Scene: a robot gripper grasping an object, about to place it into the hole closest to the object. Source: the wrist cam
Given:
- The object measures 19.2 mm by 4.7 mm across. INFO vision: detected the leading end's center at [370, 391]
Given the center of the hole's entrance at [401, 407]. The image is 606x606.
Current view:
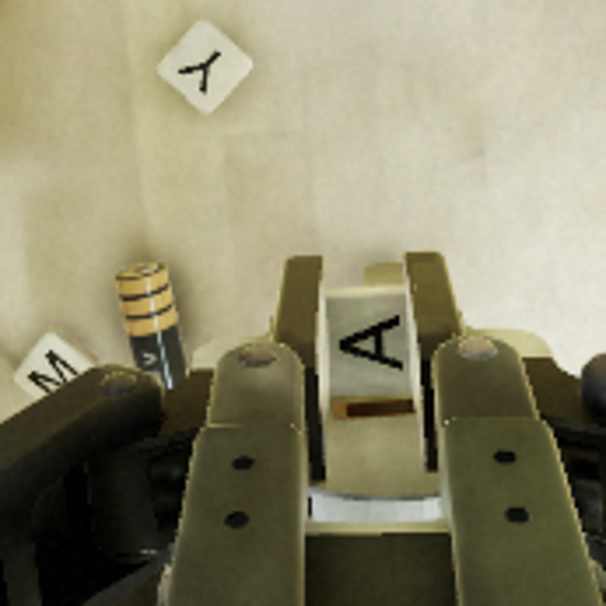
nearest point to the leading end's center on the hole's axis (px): [399, 388]
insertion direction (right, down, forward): [0.11, 0.99, 0.08]
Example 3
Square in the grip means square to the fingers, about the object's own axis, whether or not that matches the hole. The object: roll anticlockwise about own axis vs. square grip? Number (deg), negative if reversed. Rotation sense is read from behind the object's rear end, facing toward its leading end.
+0.5
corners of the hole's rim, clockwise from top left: [346, 404], [455, 396], [458, 410], [345, 418]
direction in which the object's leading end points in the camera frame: [0.06, 0.99, 0.10]
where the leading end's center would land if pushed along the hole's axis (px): [372, 409]
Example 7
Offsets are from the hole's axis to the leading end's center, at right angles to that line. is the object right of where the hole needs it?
no
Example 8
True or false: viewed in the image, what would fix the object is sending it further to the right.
True
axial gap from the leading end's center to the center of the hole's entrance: 3.4 mm
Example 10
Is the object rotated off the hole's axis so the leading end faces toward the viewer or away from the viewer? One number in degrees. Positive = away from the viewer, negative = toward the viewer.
+0.8
